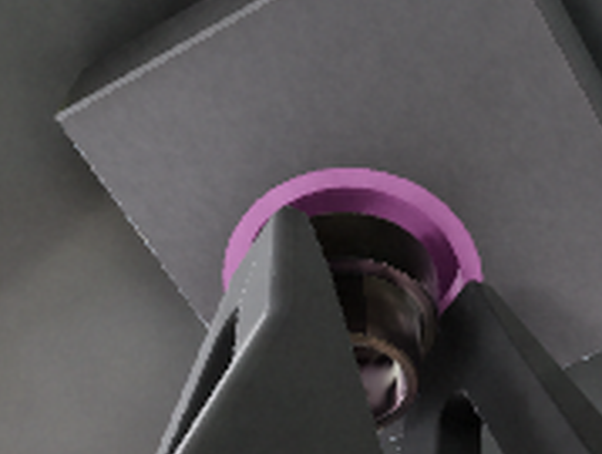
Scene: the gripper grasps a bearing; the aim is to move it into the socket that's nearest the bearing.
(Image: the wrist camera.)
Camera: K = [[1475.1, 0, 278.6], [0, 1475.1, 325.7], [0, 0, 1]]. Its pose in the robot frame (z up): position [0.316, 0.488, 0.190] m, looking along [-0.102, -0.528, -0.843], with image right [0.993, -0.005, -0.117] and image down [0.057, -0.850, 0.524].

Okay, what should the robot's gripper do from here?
Swing the bearing's tail end 7 deg left and 11 deg closer to the camera, pivoting on its leading end. Shift the bearing 3.9 mm farther from the camera. Then slide it straight in.
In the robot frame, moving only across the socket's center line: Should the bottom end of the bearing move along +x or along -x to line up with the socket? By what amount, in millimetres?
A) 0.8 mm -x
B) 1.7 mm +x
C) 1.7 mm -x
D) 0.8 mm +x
D
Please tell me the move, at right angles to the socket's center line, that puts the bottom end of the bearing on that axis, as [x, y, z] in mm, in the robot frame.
[0.8, -4.0, 0.0]
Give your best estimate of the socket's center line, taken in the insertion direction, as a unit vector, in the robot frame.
[0.00, 0.00, -1.00]
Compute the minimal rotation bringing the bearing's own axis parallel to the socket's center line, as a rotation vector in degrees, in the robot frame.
[-12, -6, 0]
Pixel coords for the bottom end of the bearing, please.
(342, 282)
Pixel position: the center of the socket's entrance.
(351, 285)
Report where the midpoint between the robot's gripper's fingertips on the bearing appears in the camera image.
(363, 278)
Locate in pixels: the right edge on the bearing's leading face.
(436, 289)
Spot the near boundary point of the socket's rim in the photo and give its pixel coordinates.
(367, 188)
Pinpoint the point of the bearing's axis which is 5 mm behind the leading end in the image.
(343, 308)
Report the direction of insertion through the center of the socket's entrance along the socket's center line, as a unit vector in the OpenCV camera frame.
[0.12, -0.52, 0.84]
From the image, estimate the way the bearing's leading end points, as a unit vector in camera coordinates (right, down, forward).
[0.01, -0.69, 0.72]
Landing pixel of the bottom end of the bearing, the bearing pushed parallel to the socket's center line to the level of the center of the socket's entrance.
(346, 259)
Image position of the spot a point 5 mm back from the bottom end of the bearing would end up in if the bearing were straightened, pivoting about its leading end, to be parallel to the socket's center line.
(339, 301)
